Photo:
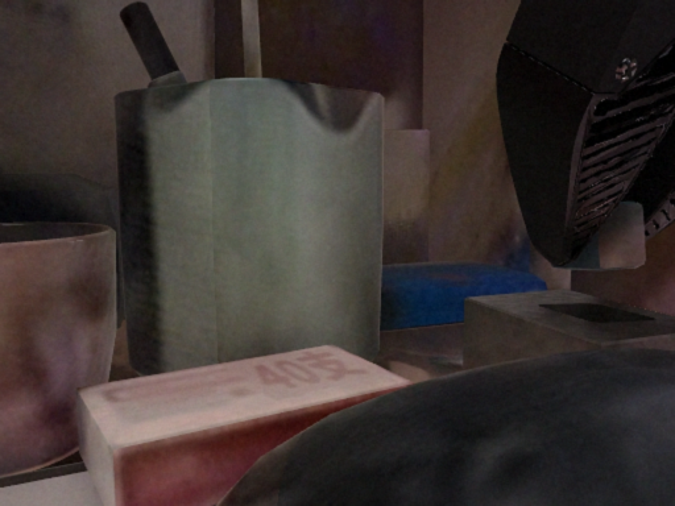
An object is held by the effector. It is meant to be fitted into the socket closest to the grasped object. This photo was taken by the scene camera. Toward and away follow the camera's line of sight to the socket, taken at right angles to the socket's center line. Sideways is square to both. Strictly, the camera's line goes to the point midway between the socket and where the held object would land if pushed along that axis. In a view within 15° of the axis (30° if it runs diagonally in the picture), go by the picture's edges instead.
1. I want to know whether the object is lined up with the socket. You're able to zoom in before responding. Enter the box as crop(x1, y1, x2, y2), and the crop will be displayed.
crop(445, 140, 675, 370)
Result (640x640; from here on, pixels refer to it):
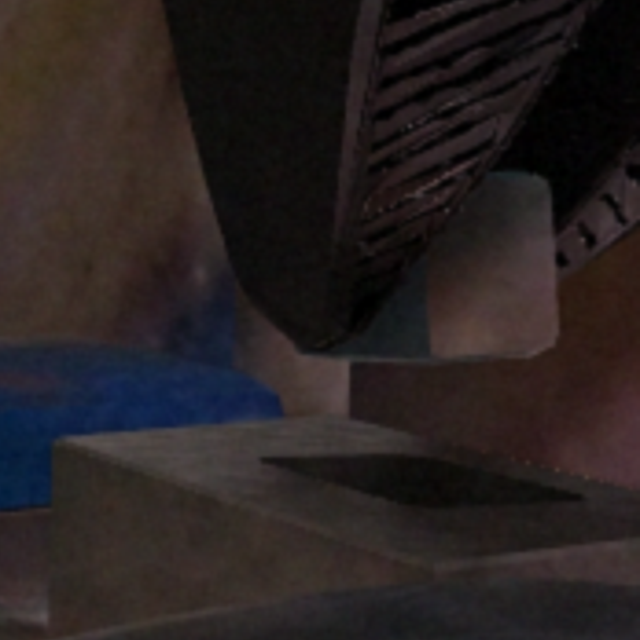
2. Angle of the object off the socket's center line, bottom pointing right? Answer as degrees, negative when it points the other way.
+5.3
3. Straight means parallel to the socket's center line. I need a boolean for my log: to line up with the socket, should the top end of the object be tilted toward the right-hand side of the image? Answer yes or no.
yes
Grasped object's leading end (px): x=419, y=358
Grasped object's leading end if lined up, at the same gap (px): x=419, y=358
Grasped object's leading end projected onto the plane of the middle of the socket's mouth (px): x=414, y=477
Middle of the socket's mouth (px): x=414, y=477
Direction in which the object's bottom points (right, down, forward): [0.07, 1.00, 0.03]
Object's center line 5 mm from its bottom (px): x=416, y=302
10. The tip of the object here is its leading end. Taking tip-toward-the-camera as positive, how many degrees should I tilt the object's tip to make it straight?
-4.1 degrees
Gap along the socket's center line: 10.9 mm
